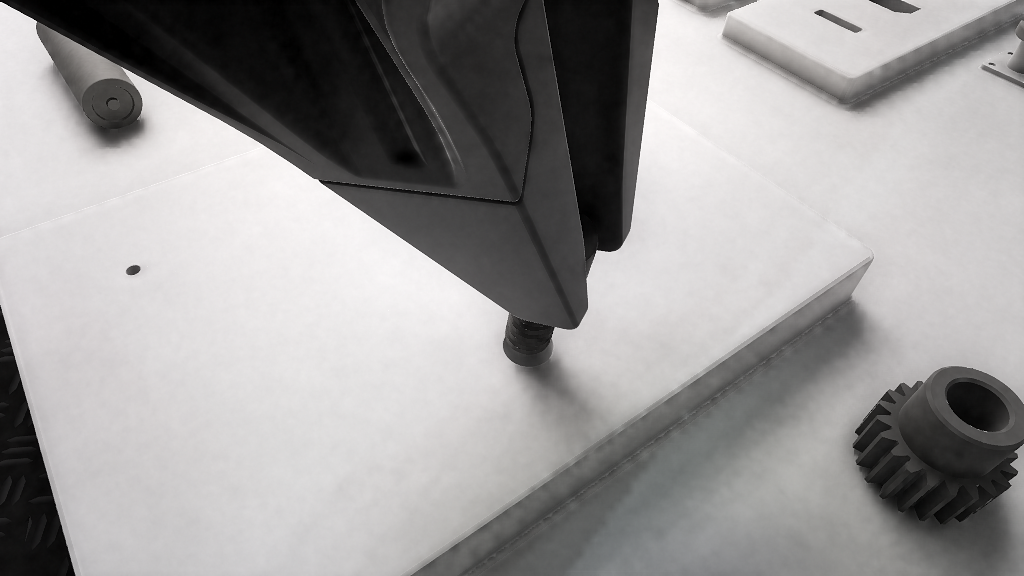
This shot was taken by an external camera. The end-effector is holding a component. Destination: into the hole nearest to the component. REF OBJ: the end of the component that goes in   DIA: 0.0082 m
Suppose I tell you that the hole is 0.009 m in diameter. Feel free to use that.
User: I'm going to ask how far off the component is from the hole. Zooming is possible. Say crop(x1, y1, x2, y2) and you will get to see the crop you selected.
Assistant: crop(460, 300, 560, 400)
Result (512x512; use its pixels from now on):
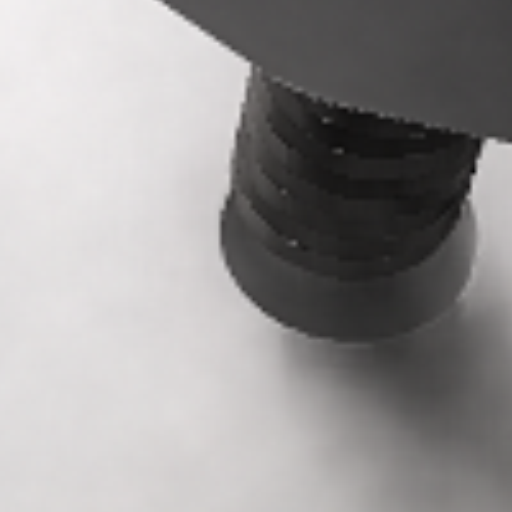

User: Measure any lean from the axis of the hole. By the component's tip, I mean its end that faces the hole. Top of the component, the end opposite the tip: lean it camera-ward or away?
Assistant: Away

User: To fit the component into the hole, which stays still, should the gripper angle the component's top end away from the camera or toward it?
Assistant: Angle the top end 5 degrees away from the camera.

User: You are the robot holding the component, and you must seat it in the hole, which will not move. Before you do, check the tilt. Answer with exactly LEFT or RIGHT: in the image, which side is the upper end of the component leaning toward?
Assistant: RIGHT

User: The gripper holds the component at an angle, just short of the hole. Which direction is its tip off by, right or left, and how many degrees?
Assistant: Left, 6 degrees
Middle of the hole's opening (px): (350,232)
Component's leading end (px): (346,184)
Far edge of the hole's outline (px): (357,132)
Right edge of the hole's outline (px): (477,242)
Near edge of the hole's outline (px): (341,337)
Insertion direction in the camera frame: [-0.03, 0.66, 0.75]
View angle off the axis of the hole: 37 degrees
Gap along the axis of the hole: 3 mm
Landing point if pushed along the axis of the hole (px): (342,232)
